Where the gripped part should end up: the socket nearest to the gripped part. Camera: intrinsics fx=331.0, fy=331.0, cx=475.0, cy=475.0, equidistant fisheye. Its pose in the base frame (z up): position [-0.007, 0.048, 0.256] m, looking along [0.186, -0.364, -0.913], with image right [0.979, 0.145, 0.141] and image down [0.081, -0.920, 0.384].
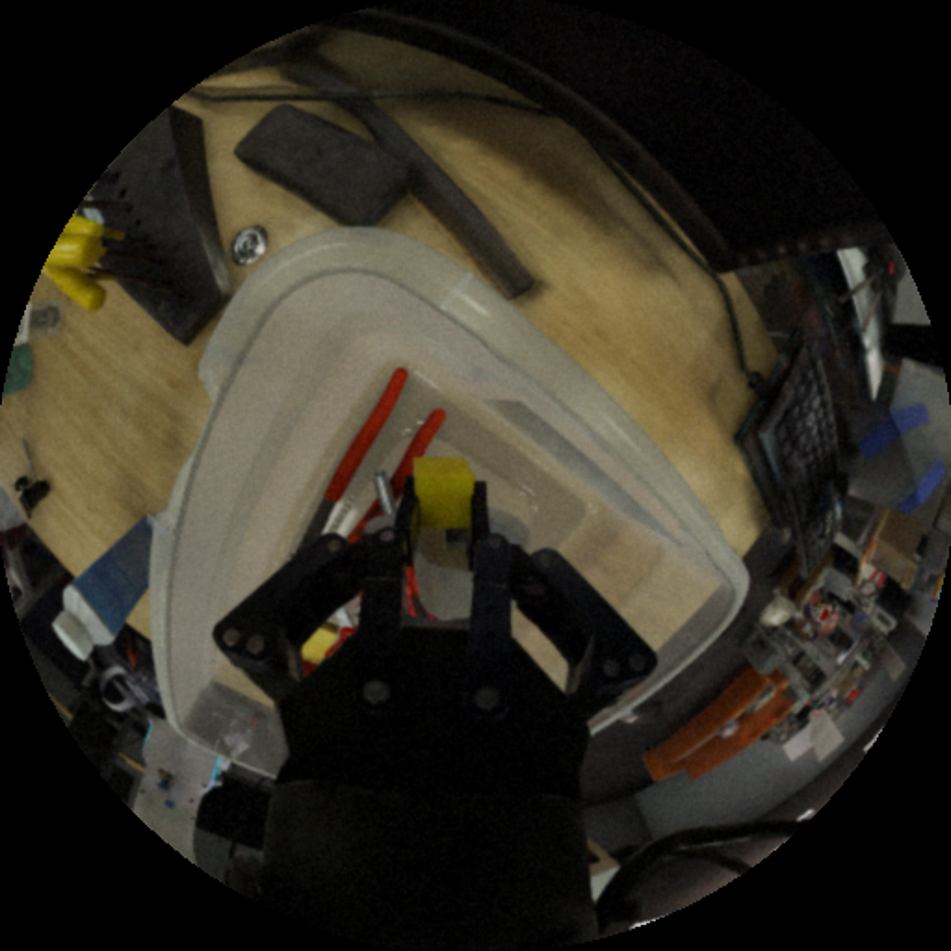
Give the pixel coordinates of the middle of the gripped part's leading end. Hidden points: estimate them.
[439, 515]

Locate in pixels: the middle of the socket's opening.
[470, 532]

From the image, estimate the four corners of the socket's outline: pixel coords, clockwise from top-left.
[444, 520], [493, 518], [500, 546], [444, 549]

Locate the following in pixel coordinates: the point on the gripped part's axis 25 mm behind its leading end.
[442, 466]

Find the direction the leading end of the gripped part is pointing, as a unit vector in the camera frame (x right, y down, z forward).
[-0.09, 0.93, 0.37]

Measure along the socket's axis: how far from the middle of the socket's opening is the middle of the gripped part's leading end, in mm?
10 mm

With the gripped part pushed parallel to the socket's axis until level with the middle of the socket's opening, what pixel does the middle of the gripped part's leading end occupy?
[441, 533]

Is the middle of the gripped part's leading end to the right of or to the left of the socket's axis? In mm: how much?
left, 15 mm

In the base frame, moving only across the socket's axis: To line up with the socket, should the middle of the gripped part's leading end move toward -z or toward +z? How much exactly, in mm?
+z, 1 mm

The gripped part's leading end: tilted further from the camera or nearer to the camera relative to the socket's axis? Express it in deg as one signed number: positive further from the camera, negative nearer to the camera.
-0.8

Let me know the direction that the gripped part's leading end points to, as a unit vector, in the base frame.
[0.05, -1.00, 0.01]

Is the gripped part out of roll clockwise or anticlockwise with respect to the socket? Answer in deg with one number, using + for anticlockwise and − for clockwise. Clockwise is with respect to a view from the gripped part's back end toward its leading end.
7.1

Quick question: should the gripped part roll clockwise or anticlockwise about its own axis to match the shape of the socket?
clockwise

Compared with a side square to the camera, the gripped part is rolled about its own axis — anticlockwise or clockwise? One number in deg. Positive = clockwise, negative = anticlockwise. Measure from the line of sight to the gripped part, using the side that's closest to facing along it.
-7.6

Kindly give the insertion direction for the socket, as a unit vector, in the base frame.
[0.15, -0.99, 0.00]

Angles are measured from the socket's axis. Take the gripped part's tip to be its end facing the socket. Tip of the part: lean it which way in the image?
Right

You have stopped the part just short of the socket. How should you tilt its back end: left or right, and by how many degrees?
Left, 5.4°

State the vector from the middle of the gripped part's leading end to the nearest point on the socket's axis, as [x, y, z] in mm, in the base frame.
[14.4, 2.2, 1.5]

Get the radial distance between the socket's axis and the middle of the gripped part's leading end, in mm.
15 mm
